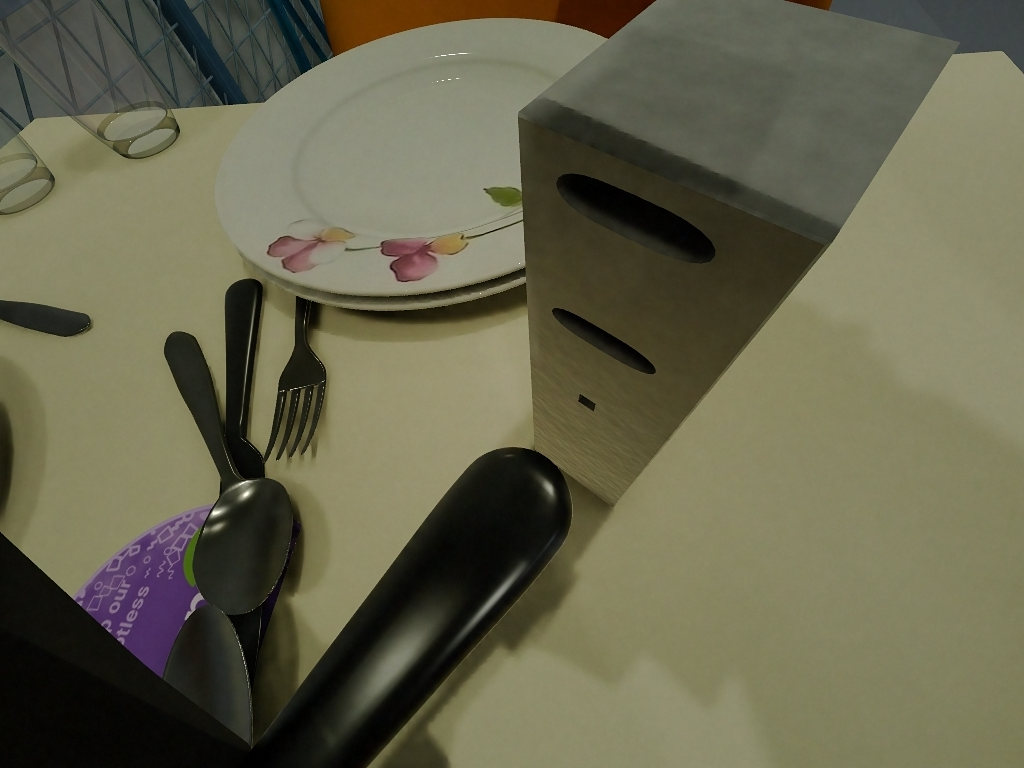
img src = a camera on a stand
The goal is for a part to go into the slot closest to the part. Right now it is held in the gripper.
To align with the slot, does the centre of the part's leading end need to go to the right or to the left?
Left

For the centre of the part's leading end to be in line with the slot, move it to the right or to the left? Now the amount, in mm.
Left, 6.1 mm

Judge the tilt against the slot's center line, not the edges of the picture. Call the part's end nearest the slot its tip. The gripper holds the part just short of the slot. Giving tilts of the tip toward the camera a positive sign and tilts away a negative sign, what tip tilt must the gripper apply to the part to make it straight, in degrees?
-5°

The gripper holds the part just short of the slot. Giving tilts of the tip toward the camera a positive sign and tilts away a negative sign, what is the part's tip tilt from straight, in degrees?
+5°

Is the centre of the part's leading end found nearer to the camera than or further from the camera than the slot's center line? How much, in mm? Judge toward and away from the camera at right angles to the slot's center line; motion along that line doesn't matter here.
Further, 2.9 mm

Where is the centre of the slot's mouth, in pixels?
(601, 340)

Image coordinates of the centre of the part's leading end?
(548, 458)

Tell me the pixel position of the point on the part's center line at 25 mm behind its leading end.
(456, 576)

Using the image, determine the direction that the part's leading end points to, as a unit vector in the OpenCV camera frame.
[0.63, -0.74, 0.23]

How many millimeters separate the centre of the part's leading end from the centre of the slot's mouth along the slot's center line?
24.0 mm

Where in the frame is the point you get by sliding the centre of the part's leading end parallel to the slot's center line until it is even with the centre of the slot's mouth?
(621, 365)

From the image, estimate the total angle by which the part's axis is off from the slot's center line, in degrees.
5°
